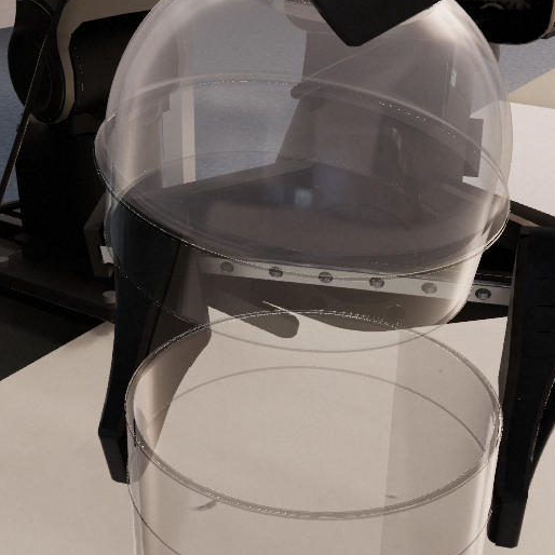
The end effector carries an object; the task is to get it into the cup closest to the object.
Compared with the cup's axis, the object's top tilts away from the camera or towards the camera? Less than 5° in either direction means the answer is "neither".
towards

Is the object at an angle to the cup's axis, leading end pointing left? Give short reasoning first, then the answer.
Leading end at (289, 236)
30 mm back along its center line: (311, 111)
If it were straight, that would be at (293, 102)
The difference has a component of 18.5 px right
At about 4.88 px/mm, that's 18.5 / 4.88 = 3.8 mm
Its top leans asin(3.8 / 30) = 7° that way, so its leading end points left
=> yes

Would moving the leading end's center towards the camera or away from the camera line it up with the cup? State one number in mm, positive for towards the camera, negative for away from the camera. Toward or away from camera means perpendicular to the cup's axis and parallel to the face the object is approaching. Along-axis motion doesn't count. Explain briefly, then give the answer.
Leading end at (289, 236), cup at (311, 394)
Gap along the axis ≈ 37.1 mm
Pushed straight in, it lands at (286, 380)
Its miss has a component of 12.9 px away from the camera
Scale that way ≈ 2.29 px/mm
Offset = 12.9 / 2.29 = 5.6 mm
=> 5.6

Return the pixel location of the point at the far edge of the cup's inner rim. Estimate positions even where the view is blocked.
(312, 312)

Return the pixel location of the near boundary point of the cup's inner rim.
(310, 512)

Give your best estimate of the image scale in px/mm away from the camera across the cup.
2.3

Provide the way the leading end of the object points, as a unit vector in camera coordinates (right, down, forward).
[-0.12, 0.83, 0.54]

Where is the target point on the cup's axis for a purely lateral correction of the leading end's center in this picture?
(317, 247)
